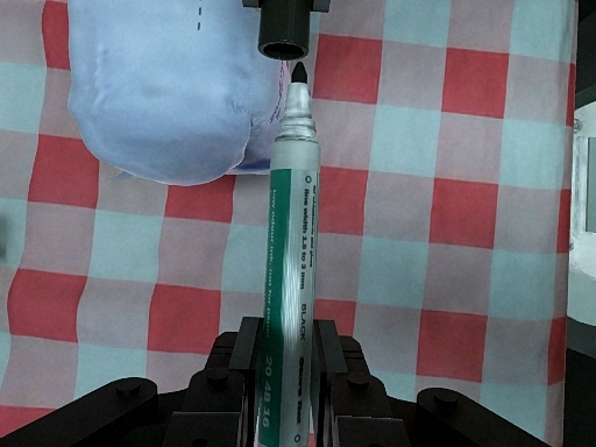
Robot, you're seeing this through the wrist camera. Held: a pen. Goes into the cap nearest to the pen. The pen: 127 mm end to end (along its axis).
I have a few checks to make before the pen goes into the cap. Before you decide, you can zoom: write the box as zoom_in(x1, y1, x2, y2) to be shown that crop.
zoom_in(230, 20, 370, 160)
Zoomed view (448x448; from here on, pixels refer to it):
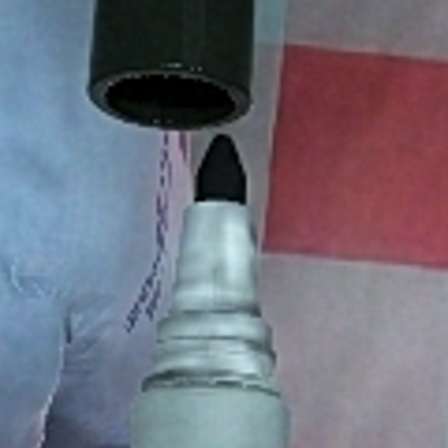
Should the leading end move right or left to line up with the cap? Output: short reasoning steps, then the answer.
Leading end at (222, 136), cap at (169, 101)
Gap along the axis ≈ 2.5 mm
Pushed straight in, it lands at (224, 112)
Its miss has a component of 54.8 px right
Scale that way ≈ 10.11 px/mm
Offset = 54.8 / 10.11 = 5.4 mm
Answer: Left
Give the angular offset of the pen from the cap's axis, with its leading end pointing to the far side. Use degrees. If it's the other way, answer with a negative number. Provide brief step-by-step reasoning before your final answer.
If it were straight, the pen would be seen about 71° from end-on
It's seen about 70° from end-on
Its back end leans 71 - 70 = 1° to the near side, so its leading end points to the far side
Answer: 1
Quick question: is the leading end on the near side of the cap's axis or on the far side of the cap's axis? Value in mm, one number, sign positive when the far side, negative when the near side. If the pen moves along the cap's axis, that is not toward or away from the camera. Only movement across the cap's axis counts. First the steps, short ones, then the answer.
Leading end at (222, 136), cap at (169, 101)
Gap along the axis ≈ 2.5 mm
Pushed straight in, it lands at (224, 112)
Its miss has a component of 7.3 px to the far side
Scale that way ≈ 3.72 px/mm
Offset = 7.3 / 3.72 = 2.0 mm
Answer: 2.0
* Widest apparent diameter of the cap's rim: 130 px
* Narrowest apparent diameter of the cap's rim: 47 px
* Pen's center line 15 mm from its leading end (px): (216, 285)
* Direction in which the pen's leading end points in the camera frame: [0.04, -1.00, 0.04]
